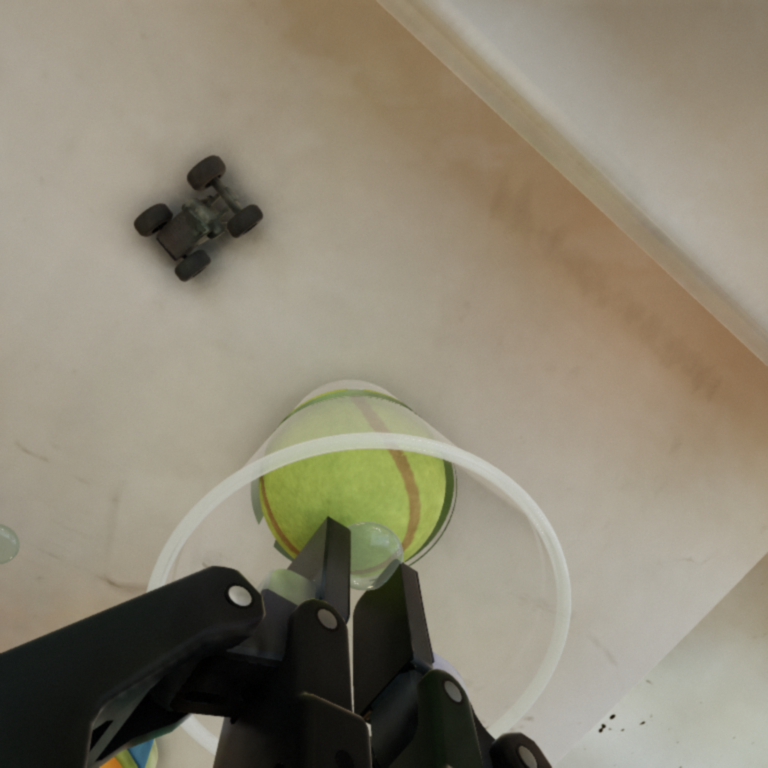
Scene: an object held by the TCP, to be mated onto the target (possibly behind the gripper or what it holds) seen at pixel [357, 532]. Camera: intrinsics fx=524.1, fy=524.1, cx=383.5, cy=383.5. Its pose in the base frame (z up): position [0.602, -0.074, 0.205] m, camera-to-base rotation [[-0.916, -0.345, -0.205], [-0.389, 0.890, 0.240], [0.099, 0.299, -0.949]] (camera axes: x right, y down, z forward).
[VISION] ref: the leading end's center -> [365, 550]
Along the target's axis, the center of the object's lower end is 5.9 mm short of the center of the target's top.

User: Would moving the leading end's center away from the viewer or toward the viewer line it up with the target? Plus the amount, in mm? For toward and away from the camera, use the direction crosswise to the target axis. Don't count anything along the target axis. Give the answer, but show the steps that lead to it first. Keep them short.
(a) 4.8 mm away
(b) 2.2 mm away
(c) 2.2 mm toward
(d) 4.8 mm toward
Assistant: Leading end at [365, 550], target at [357, 532]
Gap along the axis ≈ 5.9 mm
Pushed straight on, it lands at [364, 538]
Its miss has a component of 6.4 px away from the viewer
Scale that way ≈ 2.94 px/mm
Offset = 6.4 / 2.94 = 2.2 mm
Answer: c

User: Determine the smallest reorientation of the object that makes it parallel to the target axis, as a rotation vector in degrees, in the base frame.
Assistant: [-1, -3, 0]

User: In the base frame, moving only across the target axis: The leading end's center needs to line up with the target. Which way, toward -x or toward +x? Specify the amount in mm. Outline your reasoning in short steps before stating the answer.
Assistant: Move to the right ≈ -1.8 mm, along [-0.89, -0.46, 0.00]
Move away from the viewer ≈ -2.2 mm, along [-0.46, 0.89, 0.00]
x: -1.8 × -0.89 + -2.2 × -0.46 = 2.6 mm
Answer: 2.6 mm +x

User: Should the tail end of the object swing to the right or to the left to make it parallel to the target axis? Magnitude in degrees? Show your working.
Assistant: Leading end at [365, 550]
10 mm back along its center line: [366, 571]
If it were straight, that would be at [368, 572]
The difference has a component of 1.2 px to the left
At about 3.76 px/mm, that's 1.2 / 3.76 = 0.3 mm
Its tail end leans asin(0.3 / 10) = 2° that way, so its leading end points to the right
Answer: 2° right

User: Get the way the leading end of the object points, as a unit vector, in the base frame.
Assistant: [-0.04, 0.02, -1.00]

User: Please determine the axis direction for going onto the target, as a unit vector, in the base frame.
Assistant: [0.00, 0.00, -1.00]

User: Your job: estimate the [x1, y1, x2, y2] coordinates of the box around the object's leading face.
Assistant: [330, 519, 400, 580]

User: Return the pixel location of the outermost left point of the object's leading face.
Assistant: [330, 553]

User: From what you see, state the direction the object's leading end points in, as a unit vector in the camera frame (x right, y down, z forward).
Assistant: [-0.06, -0.27, 0.96]

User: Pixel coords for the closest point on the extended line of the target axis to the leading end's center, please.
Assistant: [358, 544]

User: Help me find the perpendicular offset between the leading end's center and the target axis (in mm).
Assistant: 2.8
